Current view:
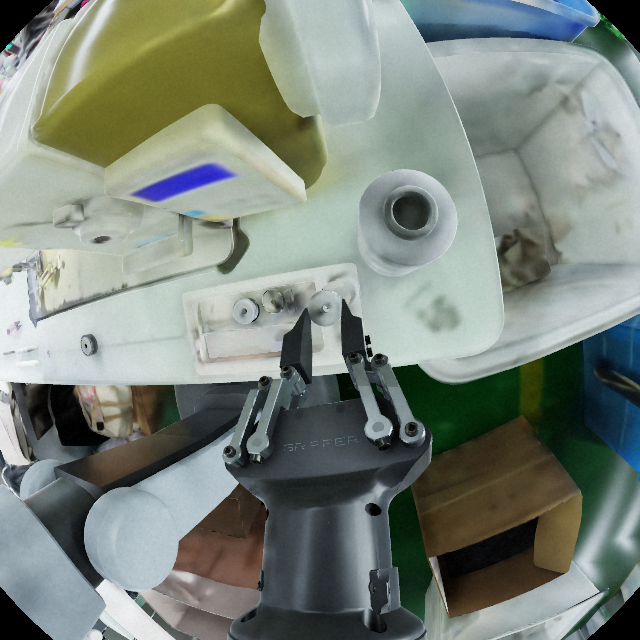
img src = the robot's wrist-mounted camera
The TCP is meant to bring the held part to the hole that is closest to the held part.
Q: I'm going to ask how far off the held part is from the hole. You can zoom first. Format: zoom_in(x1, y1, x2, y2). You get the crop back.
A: zoom_in(280, 250, 380, 350)
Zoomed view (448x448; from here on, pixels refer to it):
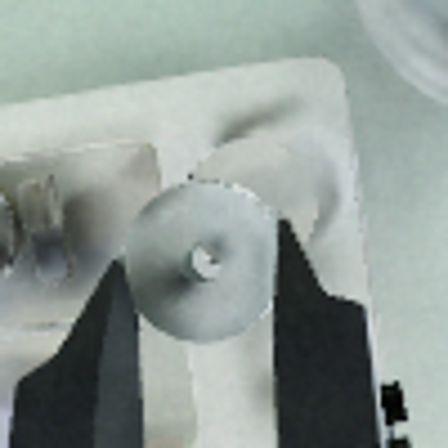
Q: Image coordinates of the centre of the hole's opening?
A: (248, 207)
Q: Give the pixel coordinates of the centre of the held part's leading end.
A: (211, 258)
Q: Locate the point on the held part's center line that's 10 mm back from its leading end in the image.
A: (201, 262)
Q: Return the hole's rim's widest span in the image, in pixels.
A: 137 px
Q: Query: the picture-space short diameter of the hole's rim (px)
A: 134 px
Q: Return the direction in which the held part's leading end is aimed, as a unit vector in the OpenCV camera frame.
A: [0.18, -0.10, 0.98]
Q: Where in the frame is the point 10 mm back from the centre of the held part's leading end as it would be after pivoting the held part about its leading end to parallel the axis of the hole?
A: (203, 264)
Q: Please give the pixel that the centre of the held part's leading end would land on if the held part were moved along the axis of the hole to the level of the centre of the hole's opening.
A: (242, 238)
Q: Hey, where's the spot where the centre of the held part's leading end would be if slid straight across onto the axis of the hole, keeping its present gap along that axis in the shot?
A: (218, 220)
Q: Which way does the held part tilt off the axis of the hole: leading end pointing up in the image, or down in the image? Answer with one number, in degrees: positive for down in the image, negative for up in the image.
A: 1
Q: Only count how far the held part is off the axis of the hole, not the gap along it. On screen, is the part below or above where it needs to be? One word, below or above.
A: below
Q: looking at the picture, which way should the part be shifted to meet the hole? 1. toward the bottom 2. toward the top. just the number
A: 2
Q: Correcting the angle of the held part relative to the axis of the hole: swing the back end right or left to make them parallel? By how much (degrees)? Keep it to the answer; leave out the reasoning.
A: right, 1°
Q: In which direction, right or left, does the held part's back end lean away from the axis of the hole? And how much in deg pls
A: left, 1°
